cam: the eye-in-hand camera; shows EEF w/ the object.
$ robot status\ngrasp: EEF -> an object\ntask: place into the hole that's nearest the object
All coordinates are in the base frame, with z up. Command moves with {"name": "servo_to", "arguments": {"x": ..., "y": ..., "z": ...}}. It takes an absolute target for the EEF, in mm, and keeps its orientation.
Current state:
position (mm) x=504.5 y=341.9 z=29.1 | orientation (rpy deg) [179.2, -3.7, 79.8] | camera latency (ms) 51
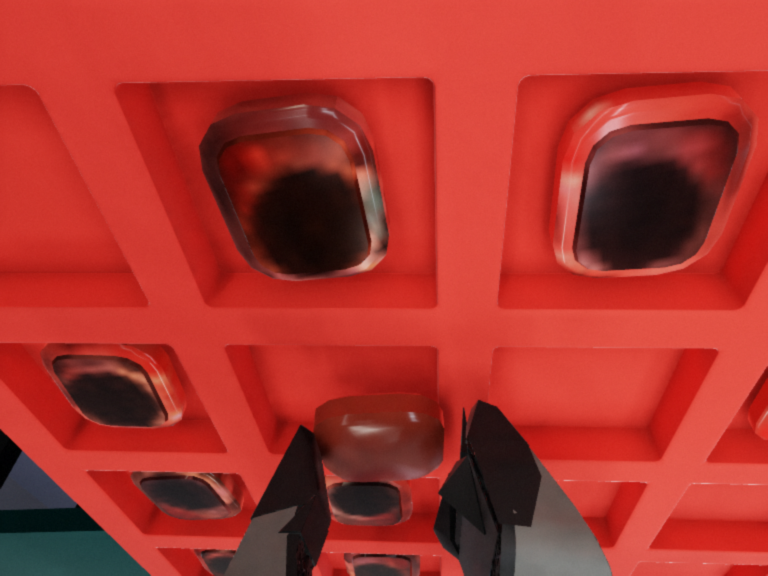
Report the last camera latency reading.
51 ms
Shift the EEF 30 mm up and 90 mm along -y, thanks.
{"name": "servo_to", "arguments": {"x": 504.5, "y": 251.9, "z": 59.1}}
